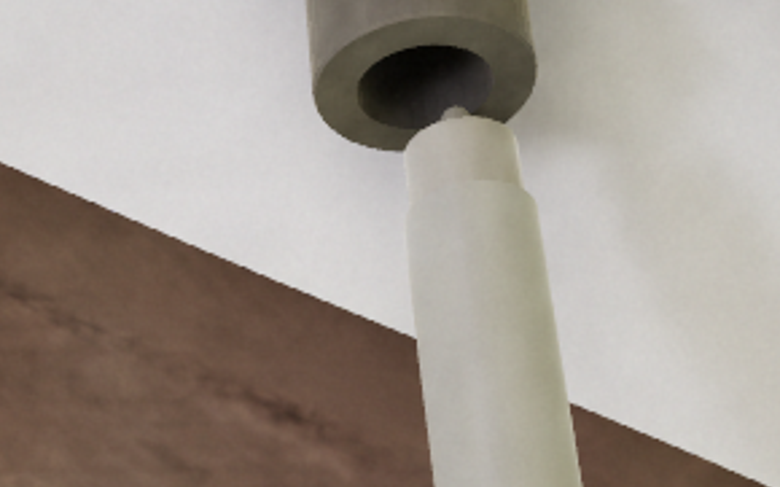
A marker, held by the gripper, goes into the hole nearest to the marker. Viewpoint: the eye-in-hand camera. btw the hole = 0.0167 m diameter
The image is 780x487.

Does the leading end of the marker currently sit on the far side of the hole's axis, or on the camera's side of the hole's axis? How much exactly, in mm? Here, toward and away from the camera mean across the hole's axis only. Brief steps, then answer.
Leading end at (454, 109), hole at (424, 88)
Gap along the axis ≈ 1.5 mm
Pushed straight in, it lands at (453, 99)
Its miss has a component of 15.1 px away from the camera
Scale that way ≈ 4.91 px/mm
Offset = 15.1 / 4.91 = 3.1 mm
Final answer: 3.1 mm to the far side
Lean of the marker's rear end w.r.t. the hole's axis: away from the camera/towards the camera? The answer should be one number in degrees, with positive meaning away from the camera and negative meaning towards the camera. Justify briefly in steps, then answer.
Leading end at (454, 109)
30 mm back along its center line: (483, 320)
If it were straight, that would be at (480, 326)
The difference has a component of 4.9 px towards the camera
At about 4.09 px/mm, that's 4.9 / 4.09 = 1.2 mm
Its rear end leans asin(1.2 / 30) = 2° that way, so its leading end points away from the camera
Final answer: -2
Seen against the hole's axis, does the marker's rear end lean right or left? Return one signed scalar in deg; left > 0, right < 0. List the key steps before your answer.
Leading end at (454, 109)
30 mm back along its center line: (483, 320)
If it were straight, that would be at (480, 326)
The difference has a component of 3.2 px right
At about 8.8 px/mm, that's 3.2 / 8.8 = 0.4 mm
Its rear end leans asin(0.4 / 30) = 1° that way, so its leading end points left
Final answer: -1
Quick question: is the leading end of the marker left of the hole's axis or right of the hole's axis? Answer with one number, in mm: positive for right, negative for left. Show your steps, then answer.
Leading end at (454, 109), hole at (424, 88)
Gap along the axis ≈ 1.5 mm
Pushed straight in, it lands at (453, 99)
Its miss has a component of 26.9 px right
Scale that way ≈ 8.27 px/mm
Offset = 26.9 / 8.27 = 3.3 mm
Final answer: 3.3
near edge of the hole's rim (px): (419, 45)
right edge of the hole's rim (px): (494, 78)
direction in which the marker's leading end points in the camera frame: [-0.06, -0.90, 0.43]
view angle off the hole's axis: 54°
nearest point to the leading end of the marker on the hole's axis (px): (426, 98)
